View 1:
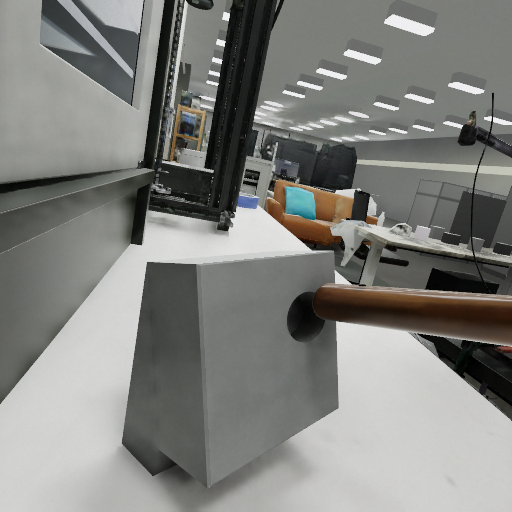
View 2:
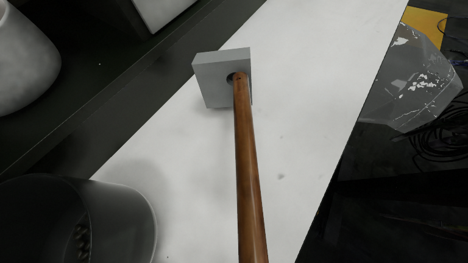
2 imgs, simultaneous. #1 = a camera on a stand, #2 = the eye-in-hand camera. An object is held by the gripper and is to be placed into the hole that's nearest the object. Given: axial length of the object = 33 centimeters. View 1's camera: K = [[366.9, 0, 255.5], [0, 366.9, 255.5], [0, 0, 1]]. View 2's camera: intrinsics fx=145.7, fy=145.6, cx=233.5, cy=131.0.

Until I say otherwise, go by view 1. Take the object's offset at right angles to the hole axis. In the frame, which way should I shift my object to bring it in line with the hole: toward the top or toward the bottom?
bottom

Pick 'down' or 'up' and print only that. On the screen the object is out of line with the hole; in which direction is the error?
up

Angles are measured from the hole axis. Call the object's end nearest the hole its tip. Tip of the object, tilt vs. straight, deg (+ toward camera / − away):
3°

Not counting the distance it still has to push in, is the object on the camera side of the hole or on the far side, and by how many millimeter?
On the far side, 4 mm.

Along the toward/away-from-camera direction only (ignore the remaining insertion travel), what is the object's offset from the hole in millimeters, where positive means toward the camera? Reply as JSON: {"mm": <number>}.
{"mm": -4}

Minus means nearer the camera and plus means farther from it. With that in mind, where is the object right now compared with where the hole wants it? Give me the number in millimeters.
+4 mm
